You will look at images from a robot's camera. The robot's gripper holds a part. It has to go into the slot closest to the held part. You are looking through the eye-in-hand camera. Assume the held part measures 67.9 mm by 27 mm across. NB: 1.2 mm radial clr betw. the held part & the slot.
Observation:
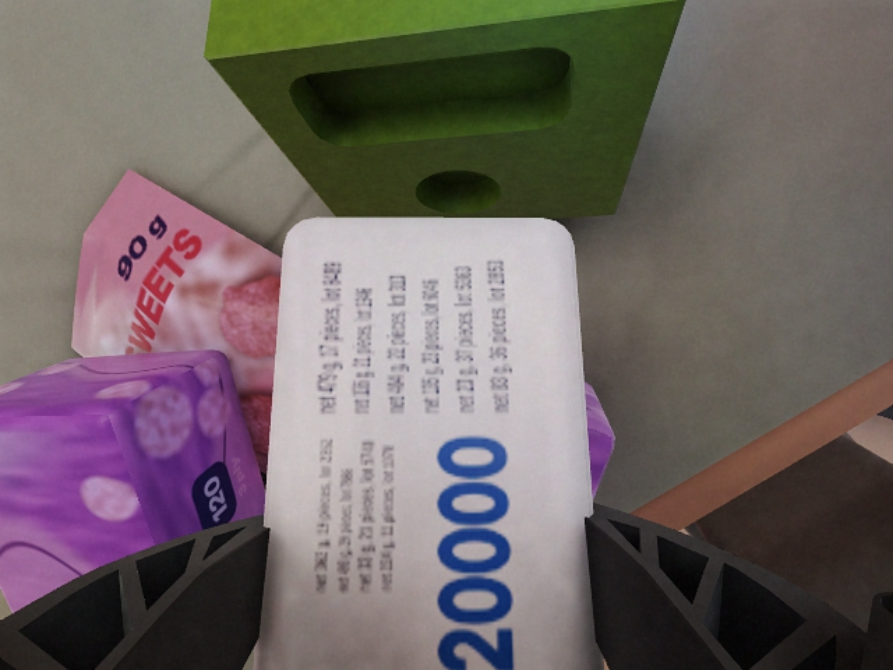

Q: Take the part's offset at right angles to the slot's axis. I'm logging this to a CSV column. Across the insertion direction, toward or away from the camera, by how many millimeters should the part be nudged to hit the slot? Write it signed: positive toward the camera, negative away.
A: 4
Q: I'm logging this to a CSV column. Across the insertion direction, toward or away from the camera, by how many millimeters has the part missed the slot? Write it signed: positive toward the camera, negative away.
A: -4
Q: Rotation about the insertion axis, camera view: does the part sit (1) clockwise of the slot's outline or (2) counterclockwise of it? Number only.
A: 1
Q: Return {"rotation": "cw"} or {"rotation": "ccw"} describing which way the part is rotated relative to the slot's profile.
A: {"rotation": "cw"}
